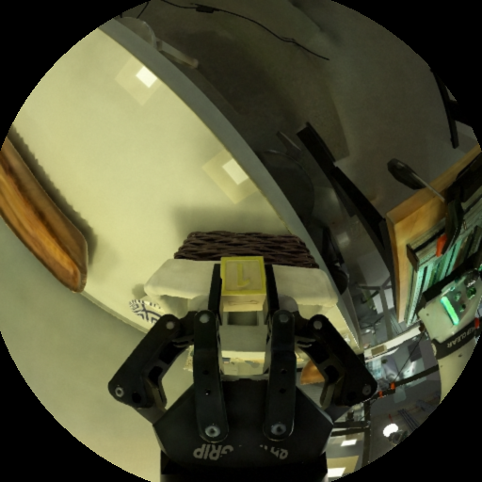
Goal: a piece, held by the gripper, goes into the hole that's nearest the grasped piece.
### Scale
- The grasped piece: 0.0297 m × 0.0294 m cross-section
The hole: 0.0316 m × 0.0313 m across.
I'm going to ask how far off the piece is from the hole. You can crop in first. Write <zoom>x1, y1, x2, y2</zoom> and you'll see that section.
<zoom>180, 240, 300, 360</zoom>
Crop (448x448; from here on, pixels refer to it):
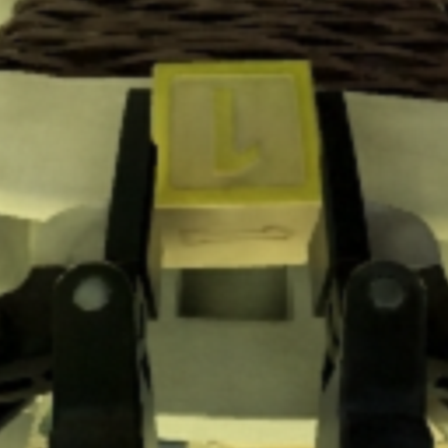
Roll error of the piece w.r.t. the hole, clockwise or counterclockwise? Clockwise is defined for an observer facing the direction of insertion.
counterclockwise
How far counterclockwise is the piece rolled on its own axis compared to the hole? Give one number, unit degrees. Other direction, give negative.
4
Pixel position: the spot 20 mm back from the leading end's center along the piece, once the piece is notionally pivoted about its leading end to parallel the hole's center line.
[235, 148]
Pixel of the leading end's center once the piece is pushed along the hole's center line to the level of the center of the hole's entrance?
[227, 283]
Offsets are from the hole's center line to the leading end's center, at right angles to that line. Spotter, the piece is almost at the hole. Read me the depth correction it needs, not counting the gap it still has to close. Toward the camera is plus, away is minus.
-5 mm
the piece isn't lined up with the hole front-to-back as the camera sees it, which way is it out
forward, toward the camera
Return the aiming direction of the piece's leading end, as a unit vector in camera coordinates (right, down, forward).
[-0.01, 0.67, 0.74]
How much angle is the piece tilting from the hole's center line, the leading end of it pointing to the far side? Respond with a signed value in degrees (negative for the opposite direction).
5
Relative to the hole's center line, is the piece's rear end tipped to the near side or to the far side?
near side
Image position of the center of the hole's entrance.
[235, 266]
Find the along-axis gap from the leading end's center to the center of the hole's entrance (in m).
0.044
